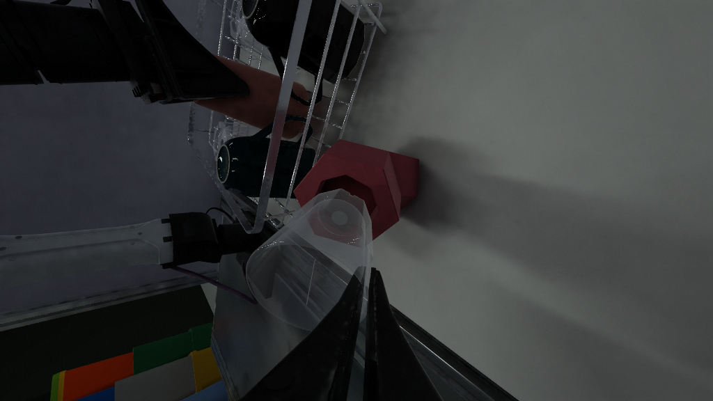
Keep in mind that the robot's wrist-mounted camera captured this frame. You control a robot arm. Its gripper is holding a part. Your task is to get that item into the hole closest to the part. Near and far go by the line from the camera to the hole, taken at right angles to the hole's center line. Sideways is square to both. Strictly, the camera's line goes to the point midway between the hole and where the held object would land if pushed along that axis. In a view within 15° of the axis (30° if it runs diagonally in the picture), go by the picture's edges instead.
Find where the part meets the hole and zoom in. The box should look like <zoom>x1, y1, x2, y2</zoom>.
<zoom>230, 110, 410, 290</zoom>
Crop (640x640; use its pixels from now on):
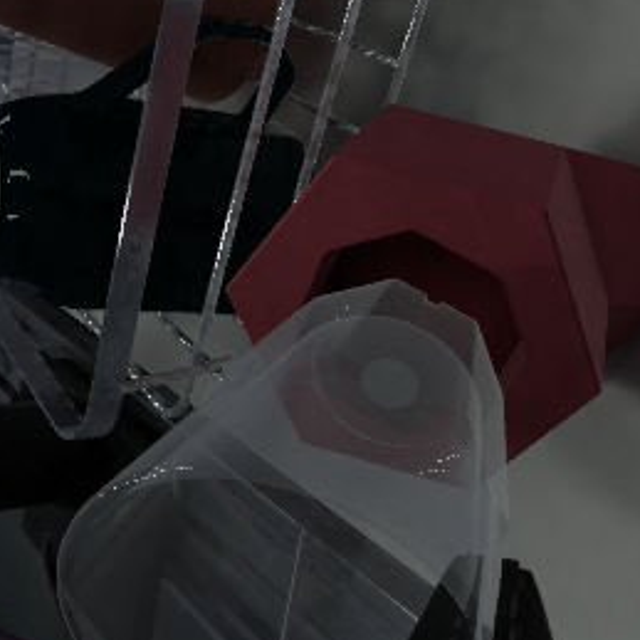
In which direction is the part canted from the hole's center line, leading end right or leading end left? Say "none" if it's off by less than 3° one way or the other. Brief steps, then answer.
Leading end at (393, 376)
50 mm back along its center line: (319, 540)
If it were straight, that would be at (311, 540)
The difference has a component of 6.8 px right
At about 6.12 px/mm, that's 6.8 / 6.12 = 1.1 mm
Its rear end leans asin(1.1 / 50) = 1° that way, so its leading end points left
=> none
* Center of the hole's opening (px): (408, 340)
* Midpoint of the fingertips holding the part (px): (492, 552)
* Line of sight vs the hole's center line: 34°
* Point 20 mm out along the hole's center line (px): (384, 387)
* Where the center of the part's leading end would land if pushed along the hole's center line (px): (410, 342)
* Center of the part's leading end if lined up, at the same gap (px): (391, 374)
